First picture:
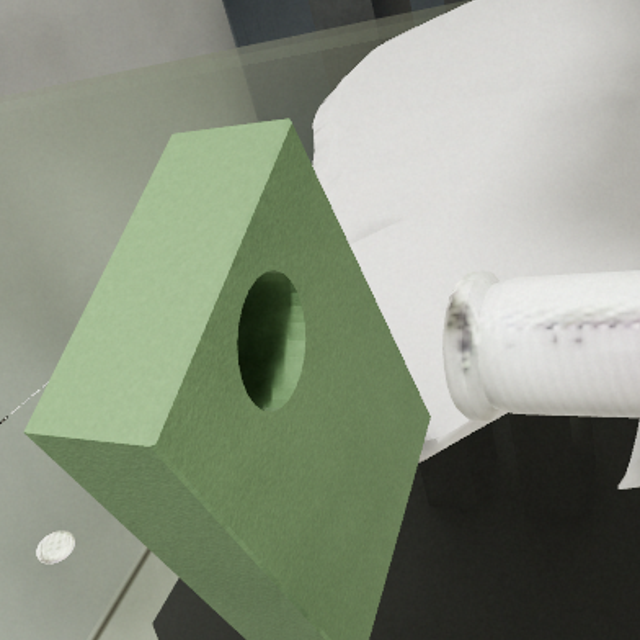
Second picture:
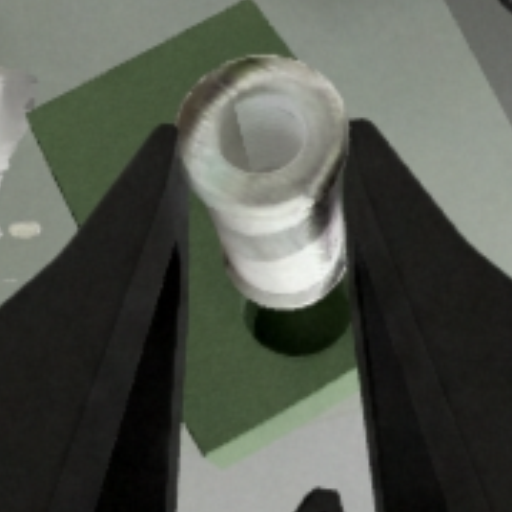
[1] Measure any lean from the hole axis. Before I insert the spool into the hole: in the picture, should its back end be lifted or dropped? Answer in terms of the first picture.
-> Dropped

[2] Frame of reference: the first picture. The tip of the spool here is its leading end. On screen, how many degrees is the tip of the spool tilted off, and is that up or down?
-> 2.8°, down

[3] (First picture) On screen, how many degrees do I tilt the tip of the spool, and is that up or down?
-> 2.8°, up

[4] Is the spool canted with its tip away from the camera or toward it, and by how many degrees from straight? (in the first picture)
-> Tip away from the camera, 2.2°

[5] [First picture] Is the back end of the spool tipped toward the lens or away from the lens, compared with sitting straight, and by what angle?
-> Toward the lens, 2.2°

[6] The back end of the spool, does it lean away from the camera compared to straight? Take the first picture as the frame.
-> No
